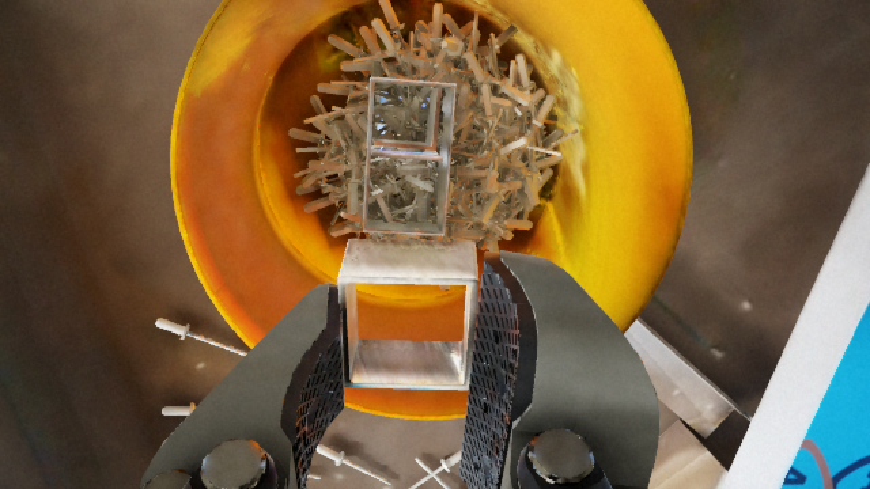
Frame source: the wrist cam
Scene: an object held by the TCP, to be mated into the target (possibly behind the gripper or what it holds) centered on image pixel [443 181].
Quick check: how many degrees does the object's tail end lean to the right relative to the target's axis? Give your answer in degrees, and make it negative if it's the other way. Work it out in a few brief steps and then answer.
Leading end at [411, 295]
10 mm back along its center line: [408, 324]
If it were straight, that would be at [415, 310]
The difference has a component of 6.3 px to the left
At about 5.2 px/mm, that's 6.3 / 5.2 = 1.2 mm
Its tail end leans asin(1.2 / 10) = 7° that way, so its leading end points to the right
Answer: -7
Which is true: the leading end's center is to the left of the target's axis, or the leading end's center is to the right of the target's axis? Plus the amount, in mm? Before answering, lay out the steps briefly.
Leading end at [411, 295], target at [443, 181]
Gap along the axis ≈ 16.6 mm
Pushed straight in, it lands at [405, 274]
Its miss has a component of 38.6 px to the left
Scale that way ≈ 4.35 px/mm
Offset = 38.6 / 4.35 = 8.9 mm
Answer: Left, 8.9 mm
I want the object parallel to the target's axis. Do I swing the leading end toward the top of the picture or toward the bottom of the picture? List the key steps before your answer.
Leading end at [411, 295]
10 mm back along its center line: [408, 324]
If it were straight, that would be at [415, 310]
The difference has a component of 14.4 px toward the bottom of the picture
At about 4.95 px/mm, that's 14.4 / 4.95 = 2.9 mm
Its tail end leans asin(2.9 / 10) = 17° that way, so its leading end points toward the top of the picture
Answer: Down
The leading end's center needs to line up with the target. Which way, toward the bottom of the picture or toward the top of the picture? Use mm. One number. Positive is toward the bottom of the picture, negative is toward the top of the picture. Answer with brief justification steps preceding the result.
Leading end at [411, 295], target at [443, 181]
Gap along the axis ≈ 16.6 mm
Pushed straight in, it lands at [405, 274]
Its miss has a component of 91.7 px toward the bottom of the picture
Scale that way ≈ 4.29 px/mm
Offset = 91.7 / 4.29 = 21.4 mm
Answer: -21.4
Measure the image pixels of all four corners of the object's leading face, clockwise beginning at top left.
[347, 237], [475, 241], [468, 347], [352, 344]
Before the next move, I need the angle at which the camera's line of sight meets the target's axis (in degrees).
10°
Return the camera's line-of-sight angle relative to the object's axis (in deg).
34°
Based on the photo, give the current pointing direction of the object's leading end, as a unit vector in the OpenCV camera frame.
[0.01, -0.49, 0.87]
